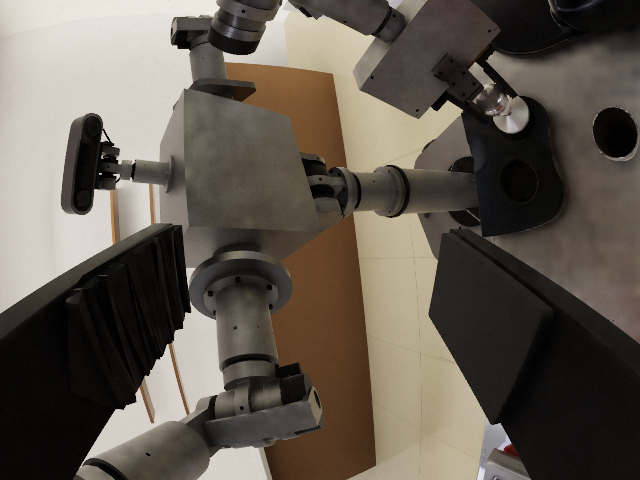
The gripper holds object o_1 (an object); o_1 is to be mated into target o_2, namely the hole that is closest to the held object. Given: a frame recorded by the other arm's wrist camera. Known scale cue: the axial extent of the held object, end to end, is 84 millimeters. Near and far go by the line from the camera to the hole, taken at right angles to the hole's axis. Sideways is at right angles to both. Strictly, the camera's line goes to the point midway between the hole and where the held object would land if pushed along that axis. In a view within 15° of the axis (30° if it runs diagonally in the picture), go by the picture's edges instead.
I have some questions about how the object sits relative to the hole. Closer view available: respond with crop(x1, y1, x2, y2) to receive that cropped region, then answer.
crop(480, 60, 580, 160)
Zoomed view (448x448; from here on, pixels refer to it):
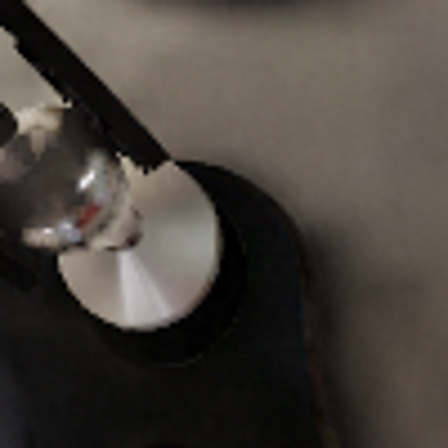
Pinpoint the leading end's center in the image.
[140, 243]
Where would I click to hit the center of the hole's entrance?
[156, 269]
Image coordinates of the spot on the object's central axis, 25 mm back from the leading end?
[113, 223]
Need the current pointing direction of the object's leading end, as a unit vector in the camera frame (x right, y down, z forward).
[0.82, -0.08, 0.56]
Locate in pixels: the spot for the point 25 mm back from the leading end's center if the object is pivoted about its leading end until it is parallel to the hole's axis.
[104, 227]
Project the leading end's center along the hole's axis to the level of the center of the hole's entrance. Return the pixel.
[154, 249]
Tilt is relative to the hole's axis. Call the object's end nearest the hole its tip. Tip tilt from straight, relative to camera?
6° away from the camera.
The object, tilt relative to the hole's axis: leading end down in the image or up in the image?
Down
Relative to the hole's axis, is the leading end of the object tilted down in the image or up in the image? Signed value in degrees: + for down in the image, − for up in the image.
+5
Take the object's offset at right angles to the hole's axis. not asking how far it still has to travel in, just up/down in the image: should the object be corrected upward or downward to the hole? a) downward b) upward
a
